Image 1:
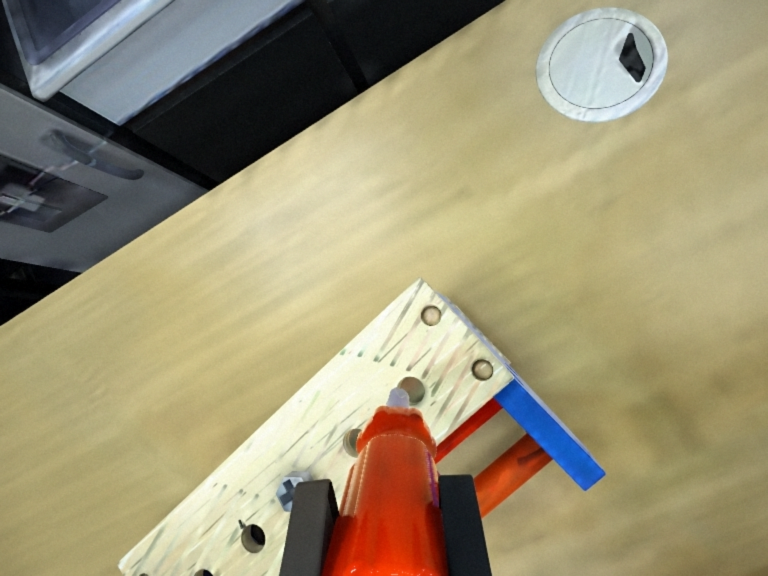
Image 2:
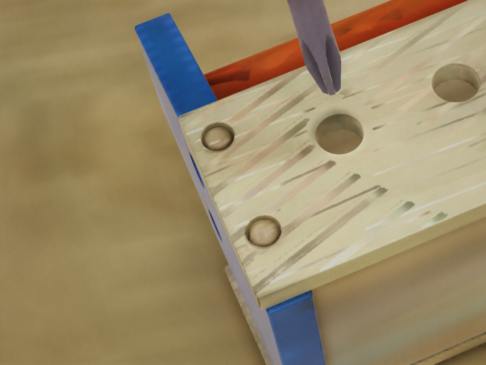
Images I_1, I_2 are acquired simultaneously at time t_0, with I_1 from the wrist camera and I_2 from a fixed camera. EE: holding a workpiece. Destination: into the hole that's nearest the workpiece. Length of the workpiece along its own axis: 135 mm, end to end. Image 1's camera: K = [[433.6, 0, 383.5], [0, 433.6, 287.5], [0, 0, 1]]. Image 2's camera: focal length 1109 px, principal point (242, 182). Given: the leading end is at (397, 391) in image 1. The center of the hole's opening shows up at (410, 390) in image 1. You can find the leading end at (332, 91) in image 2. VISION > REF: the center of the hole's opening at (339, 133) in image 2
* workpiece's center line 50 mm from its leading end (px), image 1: (396, 433)
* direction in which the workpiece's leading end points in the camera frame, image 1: [0.04, -0.05, 1.00]
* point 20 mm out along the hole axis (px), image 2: (335, 97)
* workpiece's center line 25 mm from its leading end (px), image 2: (312, 24)
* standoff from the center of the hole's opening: 27.2 mm
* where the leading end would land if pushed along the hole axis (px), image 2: (337, 140)
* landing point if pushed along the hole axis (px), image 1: (409, 385)

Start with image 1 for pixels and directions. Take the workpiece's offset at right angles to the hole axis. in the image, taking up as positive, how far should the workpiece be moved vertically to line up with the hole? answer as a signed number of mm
-2.6 mm

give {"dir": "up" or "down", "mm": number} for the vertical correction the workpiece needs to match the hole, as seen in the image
{"dir": "down", "mm": 2.6}

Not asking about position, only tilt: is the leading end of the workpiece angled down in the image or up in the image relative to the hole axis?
up

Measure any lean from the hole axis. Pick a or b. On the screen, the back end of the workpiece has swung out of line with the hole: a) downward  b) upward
a

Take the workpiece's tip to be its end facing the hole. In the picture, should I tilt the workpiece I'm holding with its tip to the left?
No

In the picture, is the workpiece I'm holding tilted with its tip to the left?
Yes

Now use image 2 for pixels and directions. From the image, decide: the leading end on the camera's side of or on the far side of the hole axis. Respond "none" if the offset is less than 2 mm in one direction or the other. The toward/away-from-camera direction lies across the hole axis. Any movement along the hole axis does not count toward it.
camera's side

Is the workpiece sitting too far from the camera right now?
No
